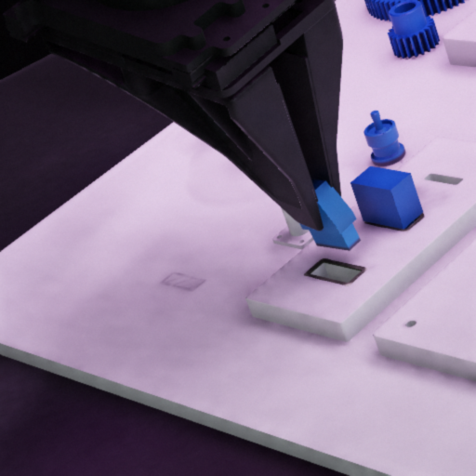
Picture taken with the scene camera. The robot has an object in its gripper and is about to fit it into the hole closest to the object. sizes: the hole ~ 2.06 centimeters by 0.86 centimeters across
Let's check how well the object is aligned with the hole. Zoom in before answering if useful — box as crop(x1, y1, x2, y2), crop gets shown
crop(260, 160, 410, 310)
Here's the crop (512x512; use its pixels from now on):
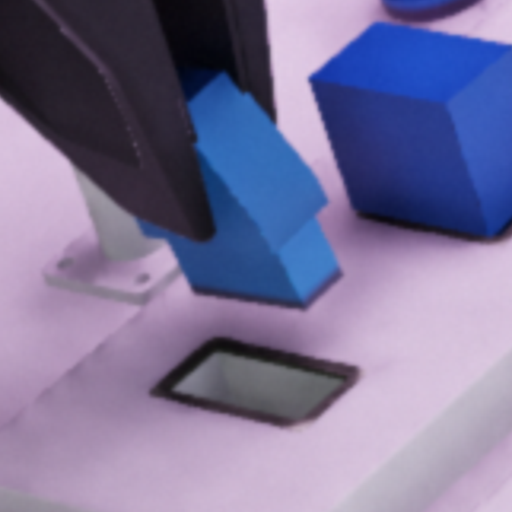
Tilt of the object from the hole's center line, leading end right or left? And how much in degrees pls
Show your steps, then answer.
Leading end at [268, 284]
10 mm back along its center line: [231, 210]
If it were straight, that would be at [240, 208]
The difference has a component of 10.1 px left
At about 9.29 px/mm, that's 10.1 / 9.29 = 1.1 mm
Its upper end leans asin(1.1 / 10) = 6° that way, so its leading end points right
Answer: 6° right
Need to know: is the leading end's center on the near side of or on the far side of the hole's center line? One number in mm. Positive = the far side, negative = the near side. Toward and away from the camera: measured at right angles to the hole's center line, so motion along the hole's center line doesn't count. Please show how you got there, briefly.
Leading end at [268, 284], hole at [256, 382]
Gap along the axis ≈ 5.2 mm
Pushed straight in, it lands at [282, 323]
Its miss has a component of 46.7 px to the far side
Scale that way ≈ 4.6 px/mm
Offset = 46.7 / 4.6 = 10.2 mm
Answer: 10.2
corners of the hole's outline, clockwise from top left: [163, 389], [214, 345], [350, 376], [299, 421]
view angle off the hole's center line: 60°
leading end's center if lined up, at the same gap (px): [241, 342]
